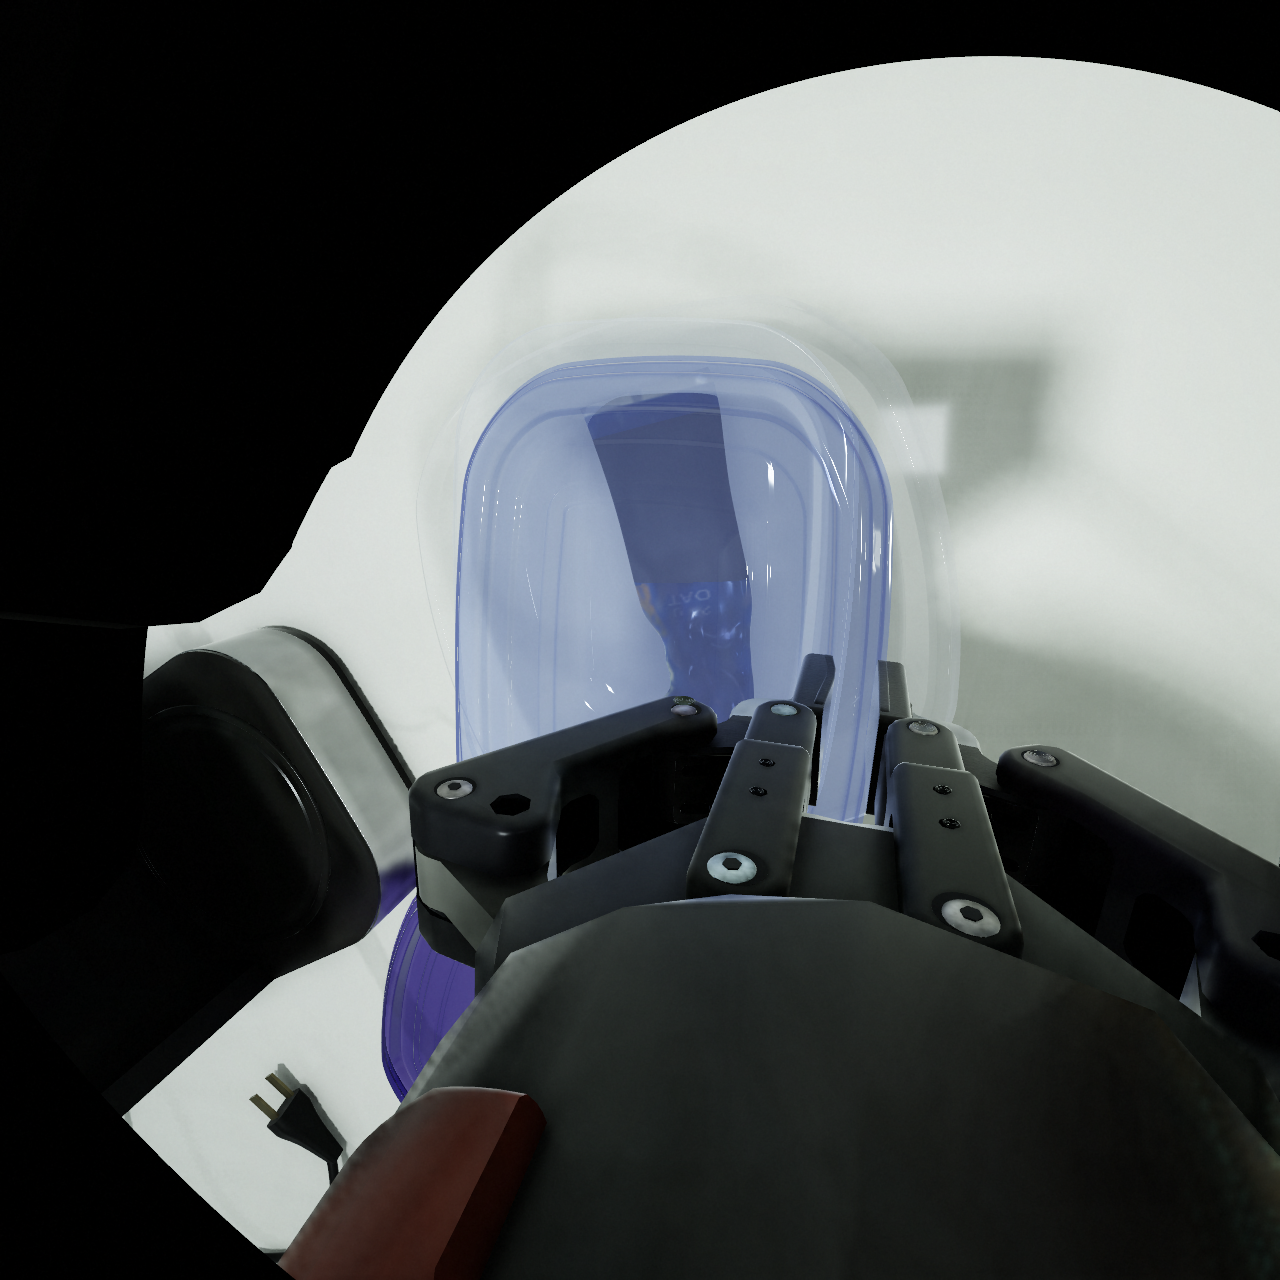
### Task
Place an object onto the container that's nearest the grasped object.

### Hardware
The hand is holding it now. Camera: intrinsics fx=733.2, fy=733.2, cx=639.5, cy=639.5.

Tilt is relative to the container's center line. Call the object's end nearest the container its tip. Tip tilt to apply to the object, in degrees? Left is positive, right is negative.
+3.0°

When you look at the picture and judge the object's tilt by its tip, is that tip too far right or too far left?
The tip is too far right.

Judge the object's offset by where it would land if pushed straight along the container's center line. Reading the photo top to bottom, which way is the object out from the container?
Toward the bottom

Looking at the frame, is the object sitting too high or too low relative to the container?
Too low

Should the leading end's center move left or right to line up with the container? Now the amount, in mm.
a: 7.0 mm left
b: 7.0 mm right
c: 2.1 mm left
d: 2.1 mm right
a

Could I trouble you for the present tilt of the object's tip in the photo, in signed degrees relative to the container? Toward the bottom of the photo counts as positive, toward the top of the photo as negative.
+4.2°

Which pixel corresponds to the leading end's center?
(647, 670)

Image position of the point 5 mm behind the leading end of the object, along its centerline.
(641, 674)

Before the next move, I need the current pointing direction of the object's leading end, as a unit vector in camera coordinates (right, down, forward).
[0.34, -0.17, 0.92]

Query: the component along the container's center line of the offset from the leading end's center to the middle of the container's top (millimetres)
8.9 mm

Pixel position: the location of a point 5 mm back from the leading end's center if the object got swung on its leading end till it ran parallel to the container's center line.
(642, 676)

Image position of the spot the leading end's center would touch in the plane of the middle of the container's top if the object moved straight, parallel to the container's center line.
(656, 661)
